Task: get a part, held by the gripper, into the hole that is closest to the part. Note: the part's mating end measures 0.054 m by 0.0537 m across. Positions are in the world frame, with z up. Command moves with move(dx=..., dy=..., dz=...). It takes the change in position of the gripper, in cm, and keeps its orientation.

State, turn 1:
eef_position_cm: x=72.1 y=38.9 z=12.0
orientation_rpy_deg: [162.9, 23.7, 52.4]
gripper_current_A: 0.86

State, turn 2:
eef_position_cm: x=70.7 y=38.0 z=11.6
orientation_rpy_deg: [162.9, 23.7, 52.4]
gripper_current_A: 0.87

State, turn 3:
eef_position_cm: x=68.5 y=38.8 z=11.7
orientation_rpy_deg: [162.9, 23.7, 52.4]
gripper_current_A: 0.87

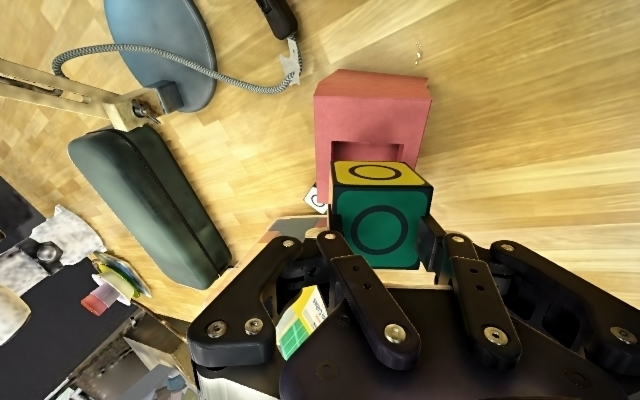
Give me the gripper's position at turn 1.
x=72.1 y=38.9 z=12.0
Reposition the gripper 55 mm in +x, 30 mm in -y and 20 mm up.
move(dx=5.5, dy=-3.0, dz=2.0)
